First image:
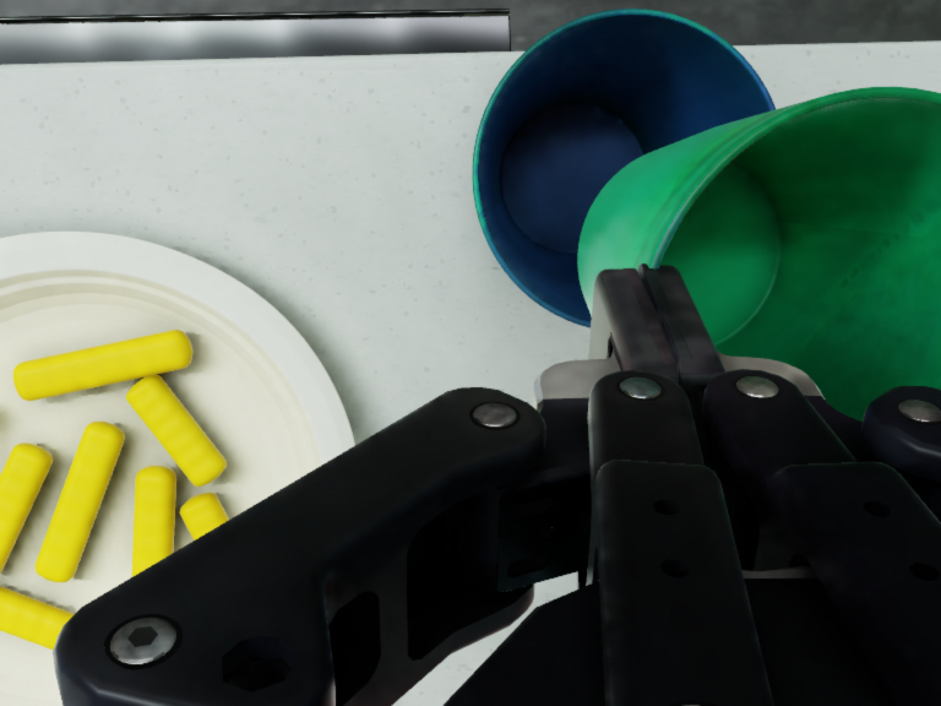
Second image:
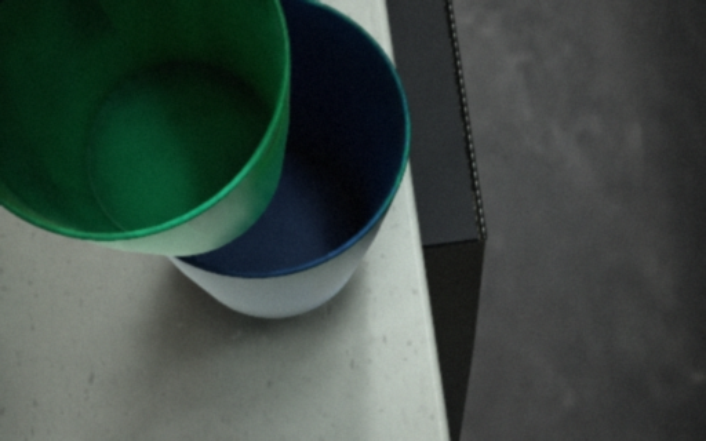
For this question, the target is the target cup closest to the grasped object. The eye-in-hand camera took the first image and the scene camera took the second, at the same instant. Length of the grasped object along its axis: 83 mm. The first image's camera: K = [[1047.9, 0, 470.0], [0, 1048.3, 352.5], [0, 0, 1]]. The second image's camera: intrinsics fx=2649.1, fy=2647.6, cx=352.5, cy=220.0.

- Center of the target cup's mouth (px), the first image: (631,174)
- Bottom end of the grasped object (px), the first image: (680,253)
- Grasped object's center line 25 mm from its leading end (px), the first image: (722,272)
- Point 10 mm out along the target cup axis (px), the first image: (641,173)
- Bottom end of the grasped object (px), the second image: (182,156)
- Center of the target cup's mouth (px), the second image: (257,131)
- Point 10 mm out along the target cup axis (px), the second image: (255,117)
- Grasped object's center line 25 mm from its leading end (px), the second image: (163,131)
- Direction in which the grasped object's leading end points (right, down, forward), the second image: [0.12, 0.22, 0.97]
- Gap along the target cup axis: 0.012 m
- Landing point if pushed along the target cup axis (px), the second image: (186,173)
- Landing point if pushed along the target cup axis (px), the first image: (667,251)
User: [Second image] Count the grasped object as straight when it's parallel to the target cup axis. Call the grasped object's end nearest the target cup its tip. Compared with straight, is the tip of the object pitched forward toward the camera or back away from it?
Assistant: The tip is pitched back away from the camera.
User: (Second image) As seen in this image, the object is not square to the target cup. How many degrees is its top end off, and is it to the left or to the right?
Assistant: 7 degrees, to the left
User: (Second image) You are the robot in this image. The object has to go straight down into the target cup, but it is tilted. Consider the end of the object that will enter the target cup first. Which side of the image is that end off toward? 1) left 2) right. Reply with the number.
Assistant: 2
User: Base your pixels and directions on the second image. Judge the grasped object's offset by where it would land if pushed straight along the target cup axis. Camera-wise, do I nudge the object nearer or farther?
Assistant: farther
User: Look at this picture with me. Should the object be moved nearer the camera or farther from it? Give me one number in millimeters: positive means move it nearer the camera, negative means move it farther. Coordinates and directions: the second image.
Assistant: -7 mm
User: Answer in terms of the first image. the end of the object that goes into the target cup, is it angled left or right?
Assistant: left
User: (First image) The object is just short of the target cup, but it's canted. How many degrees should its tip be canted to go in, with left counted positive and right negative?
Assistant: -5°
